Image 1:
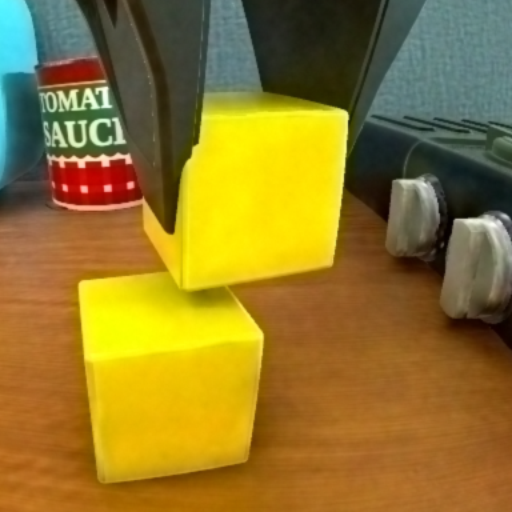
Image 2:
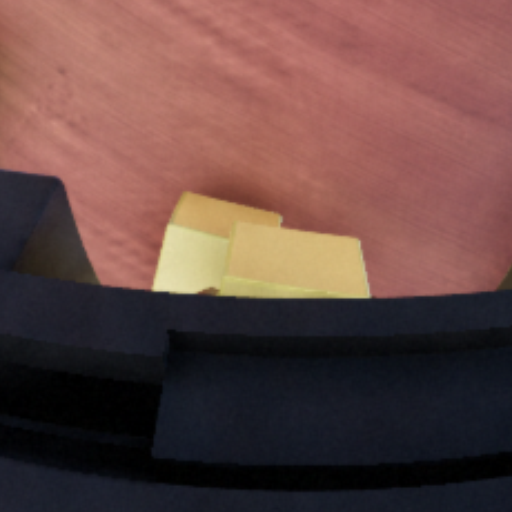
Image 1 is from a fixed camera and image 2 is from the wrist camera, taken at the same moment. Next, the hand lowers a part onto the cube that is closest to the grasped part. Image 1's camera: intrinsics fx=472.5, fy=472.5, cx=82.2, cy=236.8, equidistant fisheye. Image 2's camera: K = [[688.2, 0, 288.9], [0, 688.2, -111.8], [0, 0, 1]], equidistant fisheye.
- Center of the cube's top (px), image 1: (160, 303)
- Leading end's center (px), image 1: (232, 248)
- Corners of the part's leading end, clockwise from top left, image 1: (141, 230), (266, 215), (334, 269), (181, 295)
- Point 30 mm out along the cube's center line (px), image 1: (152, 134)
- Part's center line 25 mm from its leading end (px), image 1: (235, 123)
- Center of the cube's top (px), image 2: (211, 287)
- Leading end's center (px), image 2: (285, 279)
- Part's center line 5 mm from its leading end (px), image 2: (285, 289)
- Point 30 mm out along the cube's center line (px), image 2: (197, 344)
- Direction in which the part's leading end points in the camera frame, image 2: [0.00, 0.06, 1.00]
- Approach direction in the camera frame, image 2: [-0.01, 0.14, 0.99]
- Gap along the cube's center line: 5 mm
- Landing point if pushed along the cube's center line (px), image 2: (285, 270)
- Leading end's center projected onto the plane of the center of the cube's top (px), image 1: (231, 272)

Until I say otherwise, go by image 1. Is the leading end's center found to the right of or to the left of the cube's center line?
Right

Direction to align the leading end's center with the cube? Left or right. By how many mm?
Left, 14 mm

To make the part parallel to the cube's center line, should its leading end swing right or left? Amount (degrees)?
Right, 2°

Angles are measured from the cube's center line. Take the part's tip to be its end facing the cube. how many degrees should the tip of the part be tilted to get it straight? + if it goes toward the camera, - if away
+4°

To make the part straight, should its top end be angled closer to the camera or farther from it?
It should be angled farther from the camera.

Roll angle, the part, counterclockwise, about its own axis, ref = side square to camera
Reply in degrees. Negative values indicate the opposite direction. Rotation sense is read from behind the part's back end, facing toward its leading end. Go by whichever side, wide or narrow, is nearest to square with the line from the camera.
+25

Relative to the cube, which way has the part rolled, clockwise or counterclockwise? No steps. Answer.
Counterclockwise

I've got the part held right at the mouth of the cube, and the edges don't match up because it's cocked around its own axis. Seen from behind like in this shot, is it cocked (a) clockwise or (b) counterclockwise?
b

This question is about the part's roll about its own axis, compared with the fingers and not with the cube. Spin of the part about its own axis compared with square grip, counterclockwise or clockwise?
Clockwise

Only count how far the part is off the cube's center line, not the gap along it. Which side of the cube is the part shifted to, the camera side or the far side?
The far side, 14 mm.

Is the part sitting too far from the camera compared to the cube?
Yes
